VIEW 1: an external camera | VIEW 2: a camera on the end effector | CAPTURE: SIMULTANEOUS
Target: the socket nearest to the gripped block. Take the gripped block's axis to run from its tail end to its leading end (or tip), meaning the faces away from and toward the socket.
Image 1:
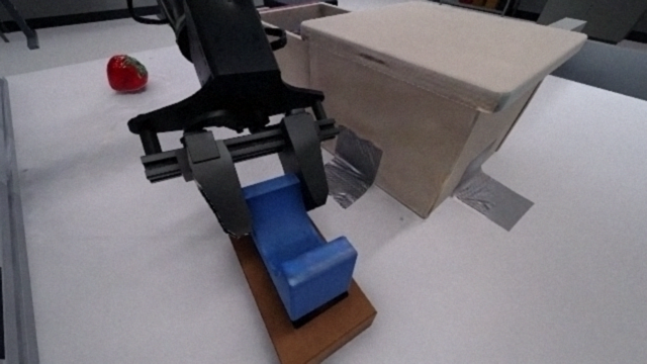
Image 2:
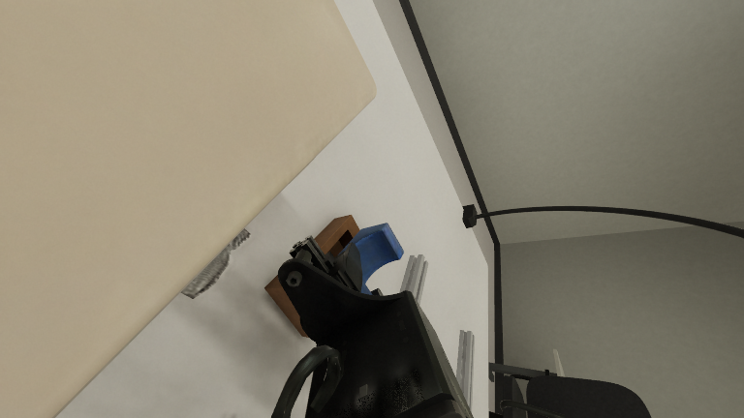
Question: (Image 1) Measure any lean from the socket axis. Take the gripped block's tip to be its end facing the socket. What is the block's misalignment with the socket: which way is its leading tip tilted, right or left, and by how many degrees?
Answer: Left, 3 degrees

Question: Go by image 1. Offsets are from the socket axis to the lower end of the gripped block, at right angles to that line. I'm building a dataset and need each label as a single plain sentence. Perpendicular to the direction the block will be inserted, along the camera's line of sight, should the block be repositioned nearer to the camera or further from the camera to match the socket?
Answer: It should be repositioned further from the camera.

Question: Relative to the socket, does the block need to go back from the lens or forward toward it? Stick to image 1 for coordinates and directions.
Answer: Back from the lens, 2.3 mm.

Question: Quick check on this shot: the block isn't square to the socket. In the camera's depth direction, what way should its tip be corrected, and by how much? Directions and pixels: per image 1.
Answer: Away from the camera, 5°

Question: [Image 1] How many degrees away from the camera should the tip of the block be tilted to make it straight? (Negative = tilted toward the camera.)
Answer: 5°
